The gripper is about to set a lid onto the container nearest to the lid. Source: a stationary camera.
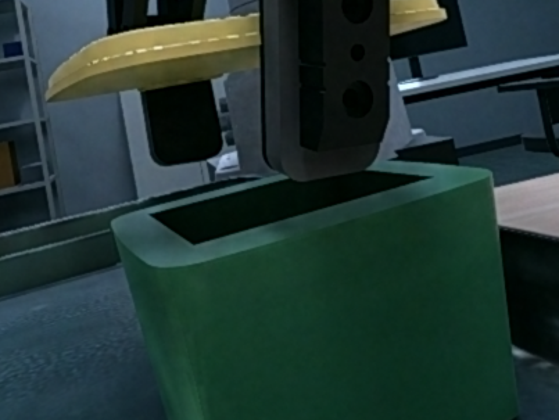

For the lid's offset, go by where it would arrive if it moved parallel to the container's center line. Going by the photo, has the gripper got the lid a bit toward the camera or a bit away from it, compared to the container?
A bit toward the camera, 2.9 mm.
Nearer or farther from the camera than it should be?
nearer
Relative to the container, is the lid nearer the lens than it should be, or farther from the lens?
Nearer
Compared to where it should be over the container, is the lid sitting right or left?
left
